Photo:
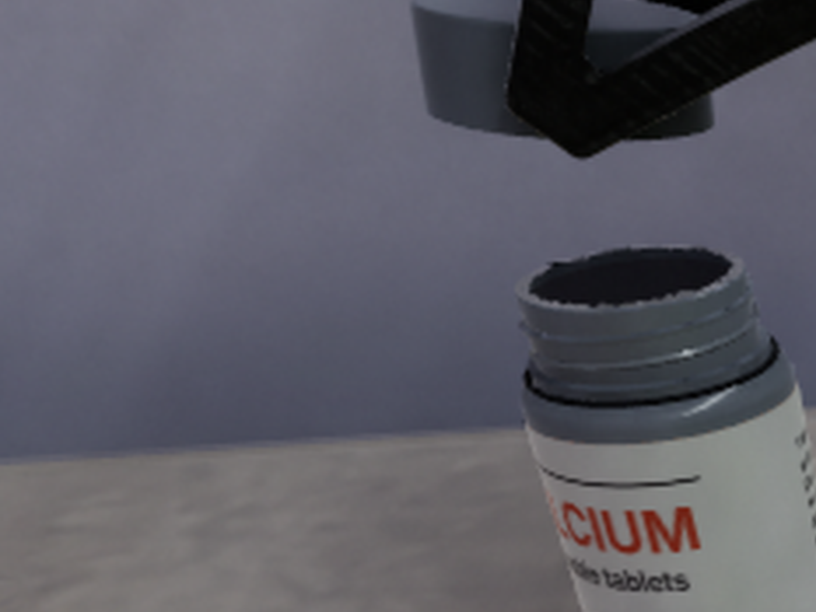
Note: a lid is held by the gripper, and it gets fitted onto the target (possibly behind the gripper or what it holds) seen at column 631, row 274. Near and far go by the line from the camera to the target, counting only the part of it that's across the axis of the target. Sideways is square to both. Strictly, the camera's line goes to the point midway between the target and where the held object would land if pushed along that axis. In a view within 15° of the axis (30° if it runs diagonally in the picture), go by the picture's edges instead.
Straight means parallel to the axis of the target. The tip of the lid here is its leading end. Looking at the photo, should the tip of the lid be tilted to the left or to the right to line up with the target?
To the right.
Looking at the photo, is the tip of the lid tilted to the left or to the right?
To the left.
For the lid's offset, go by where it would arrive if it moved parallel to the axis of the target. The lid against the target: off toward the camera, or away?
away
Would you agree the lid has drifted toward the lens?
No
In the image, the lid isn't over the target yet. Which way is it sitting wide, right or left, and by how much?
Left, 3 mm
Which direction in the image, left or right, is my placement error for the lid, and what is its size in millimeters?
Left, 3 mm
